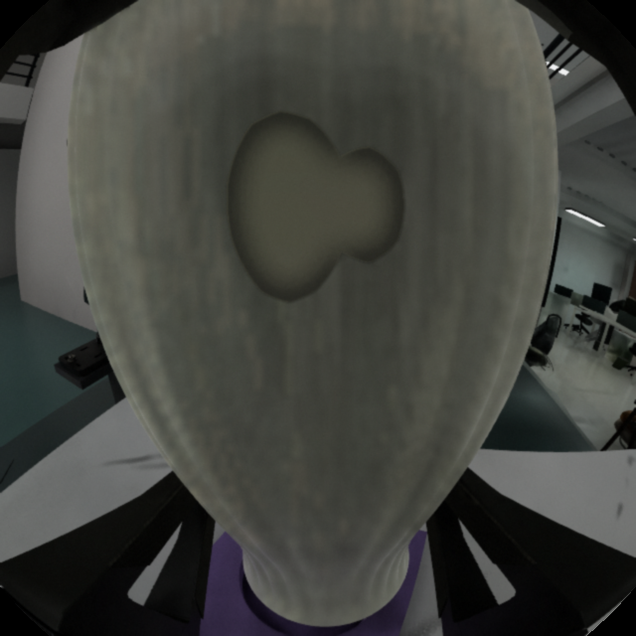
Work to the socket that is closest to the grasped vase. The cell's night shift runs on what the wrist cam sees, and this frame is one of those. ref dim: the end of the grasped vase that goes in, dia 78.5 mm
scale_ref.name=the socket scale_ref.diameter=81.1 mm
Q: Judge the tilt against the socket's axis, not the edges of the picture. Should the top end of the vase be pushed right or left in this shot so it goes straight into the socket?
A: Right.
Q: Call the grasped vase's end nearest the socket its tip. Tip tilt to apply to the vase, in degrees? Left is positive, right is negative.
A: +7.0°
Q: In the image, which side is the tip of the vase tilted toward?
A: Right
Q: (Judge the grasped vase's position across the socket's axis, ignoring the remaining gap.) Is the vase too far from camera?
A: Yes
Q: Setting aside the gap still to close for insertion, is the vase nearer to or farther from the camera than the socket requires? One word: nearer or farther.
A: farther
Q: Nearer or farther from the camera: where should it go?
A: nearer
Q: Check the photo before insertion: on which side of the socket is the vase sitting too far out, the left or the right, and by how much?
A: The right, 4 mm
